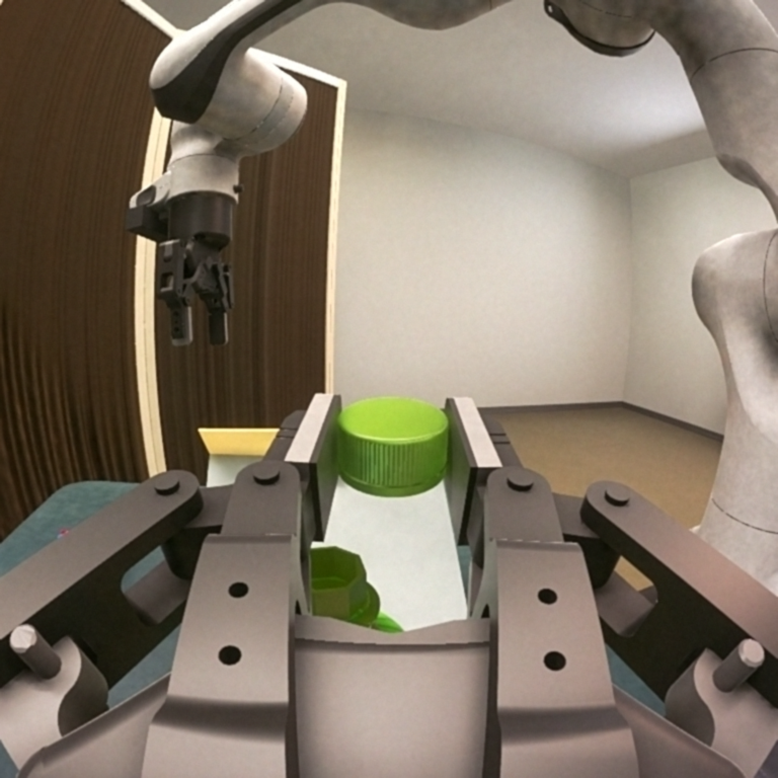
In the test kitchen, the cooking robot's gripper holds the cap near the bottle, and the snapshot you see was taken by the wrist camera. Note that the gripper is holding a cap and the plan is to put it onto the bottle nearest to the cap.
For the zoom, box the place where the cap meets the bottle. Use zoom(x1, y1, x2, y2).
zoom(260, 340, 570, 650)
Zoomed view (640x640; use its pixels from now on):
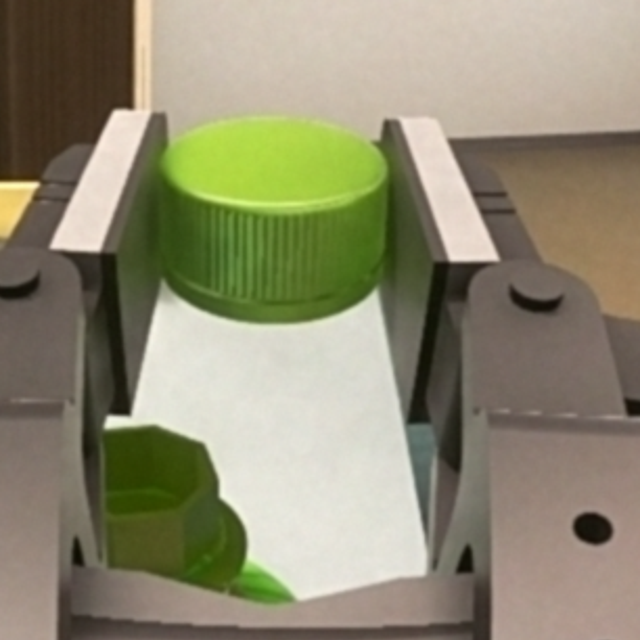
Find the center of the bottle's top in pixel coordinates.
[135, 469]
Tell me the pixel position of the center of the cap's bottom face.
[271, 261]
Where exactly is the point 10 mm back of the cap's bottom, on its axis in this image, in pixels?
[273, 196]
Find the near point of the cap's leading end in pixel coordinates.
[281, 325]
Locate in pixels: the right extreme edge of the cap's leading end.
[380, 258]
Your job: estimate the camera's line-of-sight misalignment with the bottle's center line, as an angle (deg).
53 degrees
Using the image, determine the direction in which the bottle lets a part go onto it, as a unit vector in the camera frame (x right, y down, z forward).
[-0.03, 0.98, 0.19]
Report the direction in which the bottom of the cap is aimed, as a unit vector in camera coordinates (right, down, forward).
[-0.02, 0.94, 0.33]
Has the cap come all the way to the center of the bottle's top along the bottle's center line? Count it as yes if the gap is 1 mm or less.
no
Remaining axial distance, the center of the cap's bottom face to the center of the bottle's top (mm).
32.0 mm
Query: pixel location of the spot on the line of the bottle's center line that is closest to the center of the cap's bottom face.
[127, 273]
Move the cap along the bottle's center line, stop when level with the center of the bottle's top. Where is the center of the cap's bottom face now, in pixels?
[263, 453]
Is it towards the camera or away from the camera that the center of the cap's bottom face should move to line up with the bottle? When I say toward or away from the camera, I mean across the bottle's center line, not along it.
towards
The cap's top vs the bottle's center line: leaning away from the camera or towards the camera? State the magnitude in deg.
towards, 8 degrees
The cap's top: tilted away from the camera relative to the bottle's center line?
no
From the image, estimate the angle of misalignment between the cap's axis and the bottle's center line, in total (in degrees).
8 degrees
